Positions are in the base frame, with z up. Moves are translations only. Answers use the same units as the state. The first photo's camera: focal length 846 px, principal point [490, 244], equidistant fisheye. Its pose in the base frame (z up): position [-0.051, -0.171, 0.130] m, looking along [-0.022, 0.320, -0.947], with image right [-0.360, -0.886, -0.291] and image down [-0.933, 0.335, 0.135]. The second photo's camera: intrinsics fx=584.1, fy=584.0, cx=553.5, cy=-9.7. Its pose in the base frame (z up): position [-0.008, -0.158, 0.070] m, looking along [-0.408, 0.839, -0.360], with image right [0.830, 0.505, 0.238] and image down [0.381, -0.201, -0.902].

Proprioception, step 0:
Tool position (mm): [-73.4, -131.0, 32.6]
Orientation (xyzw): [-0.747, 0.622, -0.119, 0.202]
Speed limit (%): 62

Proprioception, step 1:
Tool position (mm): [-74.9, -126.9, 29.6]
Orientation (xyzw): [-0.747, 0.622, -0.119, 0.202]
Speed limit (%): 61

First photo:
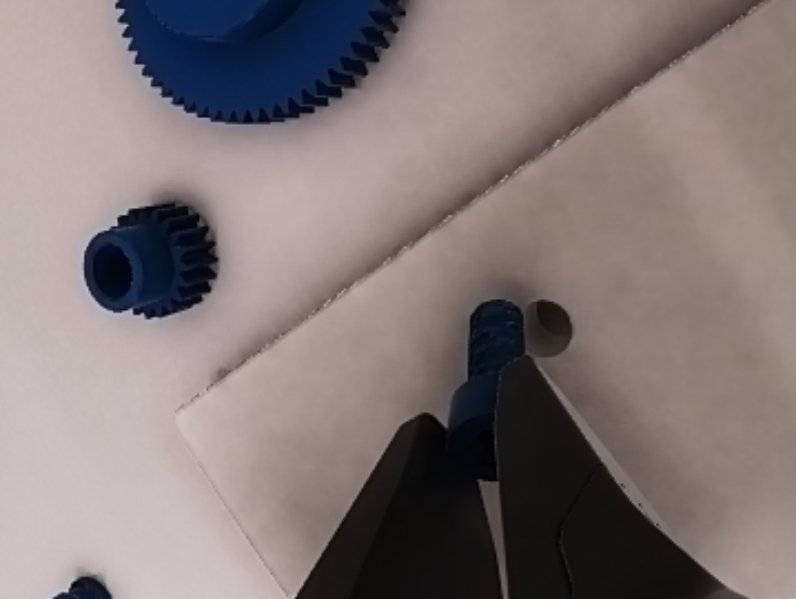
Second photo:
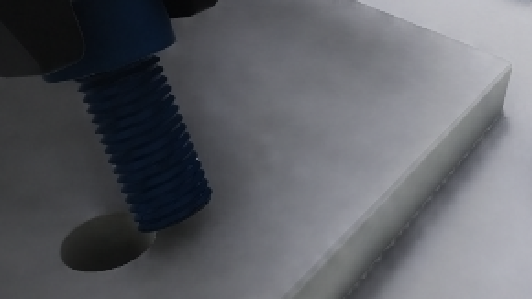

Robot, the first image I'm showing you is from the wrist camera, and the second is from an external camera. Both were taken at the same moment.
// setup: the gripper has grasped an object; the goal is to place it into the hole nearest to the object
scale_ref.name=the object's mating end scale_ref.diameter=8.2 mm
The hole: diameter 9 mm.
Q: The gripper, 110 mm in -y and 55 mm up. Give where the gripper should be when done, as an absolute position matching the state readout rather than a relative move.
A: [-74.9, -236.9, 84.6]
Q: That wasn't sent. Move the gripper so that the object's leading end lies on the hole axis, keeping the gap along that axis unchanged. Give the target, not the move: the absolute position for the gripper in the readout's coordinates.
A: [-79.1, -132.3, 29.6]
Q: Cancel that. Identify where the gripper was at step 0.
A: [-73.4, -131.0, 32.6]
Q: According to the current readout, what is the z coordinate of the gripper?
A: 29.6 mm
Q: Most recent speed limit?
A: 61%
